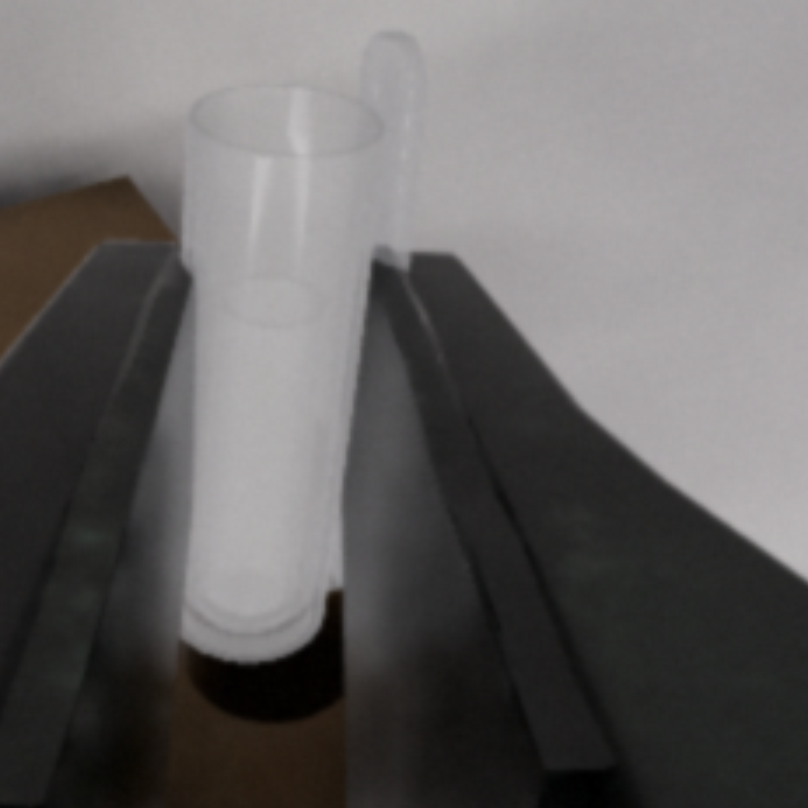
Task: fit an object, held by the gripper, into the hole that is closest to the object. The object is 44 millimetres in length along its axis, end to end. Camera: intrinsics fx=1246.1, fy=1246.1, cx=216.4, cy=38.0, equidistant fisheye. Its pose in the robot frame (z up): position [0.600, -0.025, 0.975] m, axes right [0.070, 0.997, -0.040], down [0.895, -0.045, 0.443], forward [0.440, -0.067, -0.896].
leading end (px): (265, 601)
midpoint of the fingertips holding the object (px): (279, 436)
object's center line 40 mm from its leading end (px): (312, 107)
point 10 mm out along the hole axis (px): (295, 561)
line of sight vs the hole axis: 36°
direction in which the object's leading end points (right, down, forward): [-0.05, 0.95, 0.31]
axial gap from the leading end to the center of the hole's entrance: 7.6 mm
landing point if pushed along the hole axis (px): (266, 658)
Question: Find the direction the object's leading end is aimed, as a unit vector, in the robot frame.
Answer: [0.98, -0.11, 0.15]
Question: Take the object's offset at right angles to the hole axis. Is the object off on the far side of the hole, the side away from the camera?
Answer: No
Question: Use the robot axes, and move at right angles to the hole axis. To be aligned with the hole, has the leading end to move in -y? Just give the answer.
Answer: no
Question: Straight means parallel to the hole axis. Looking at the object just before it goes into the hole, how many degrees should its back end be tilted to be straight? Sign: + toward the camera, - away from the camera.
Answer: +8°
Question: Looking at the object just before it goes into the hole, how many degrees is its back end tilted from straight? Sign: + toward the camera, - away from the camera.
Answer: -8°
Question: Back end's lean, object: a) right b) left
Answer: a
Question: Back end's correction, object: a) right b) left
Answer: b
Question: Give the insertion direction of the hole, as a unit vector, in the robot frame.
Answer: [1.00, -0.03, 0.00]
